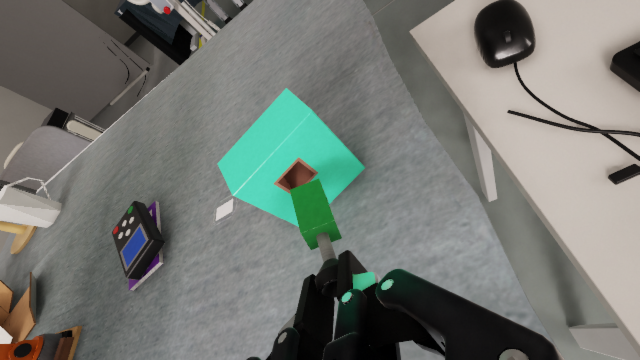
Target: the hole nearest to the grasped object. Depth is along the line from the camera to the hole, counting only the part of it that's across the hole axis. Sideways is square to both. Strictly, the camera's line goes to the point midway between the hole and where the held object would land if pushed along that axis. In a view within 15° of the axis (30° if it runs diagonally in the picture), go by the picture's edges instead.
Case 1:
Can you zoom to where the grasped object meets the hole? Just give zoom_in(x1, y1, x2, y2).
zoom_in(260, 90, 470, 300)
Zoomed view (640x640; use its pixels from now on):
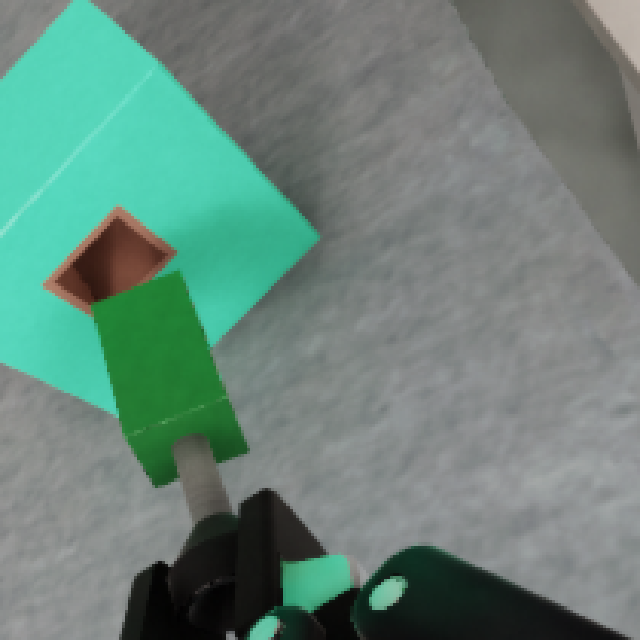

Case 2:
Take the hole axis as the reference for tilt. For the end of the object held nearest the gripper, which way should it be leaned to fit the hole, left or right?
right

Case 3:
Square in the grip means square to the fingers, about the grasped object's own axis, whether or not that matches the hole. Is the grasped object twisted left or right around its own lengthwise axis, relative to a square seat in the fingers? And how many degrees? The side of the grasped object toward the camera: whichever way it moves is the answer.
right, 20°

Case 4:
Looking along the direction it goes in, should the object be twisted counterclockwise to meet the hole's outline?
Yes.

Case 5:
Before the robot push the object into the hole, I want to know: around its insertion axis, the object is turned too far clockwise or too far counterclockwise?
Too far clockwise

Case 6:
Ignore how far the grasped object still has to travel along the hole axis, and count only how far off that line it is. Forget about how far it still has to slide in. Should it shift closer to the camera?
No

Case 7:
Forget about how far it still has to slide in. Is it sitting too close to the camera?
Yes

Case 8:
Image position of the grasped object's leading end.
x=148, y=315

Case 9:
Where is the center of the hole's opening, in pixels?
x=112, y=268

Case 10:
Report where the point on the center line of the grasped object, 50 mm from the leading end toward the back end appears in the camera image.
x=205, y=494

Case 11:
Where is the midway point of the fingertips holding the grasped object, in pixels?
x=235, y=567

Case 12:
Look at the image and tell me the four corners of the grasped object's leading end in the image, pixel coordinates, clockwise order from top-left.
x=89, y=303, x=179, y=268, x=203, y=326, x=120, y=358

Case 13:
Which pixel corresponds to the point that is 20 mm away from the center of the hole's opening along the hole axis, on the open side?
x=148, y=315

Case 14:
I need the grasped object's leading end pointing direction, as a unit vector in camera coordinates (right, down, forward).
[-0.25, -0.67, 0.70]

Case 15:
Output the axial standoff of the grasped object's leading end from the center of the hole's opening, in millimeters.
21.4 mm

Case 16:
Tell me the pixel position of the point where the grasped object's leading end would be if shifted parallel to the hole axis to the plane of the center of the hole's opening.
x=109, y=264

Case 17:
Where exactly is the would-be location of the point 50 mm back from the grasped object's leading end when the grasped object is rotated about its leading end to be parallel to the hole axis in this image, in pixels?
x=266, y=467

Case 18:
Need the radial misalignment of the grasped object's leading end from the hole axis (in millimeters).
1.8 mm
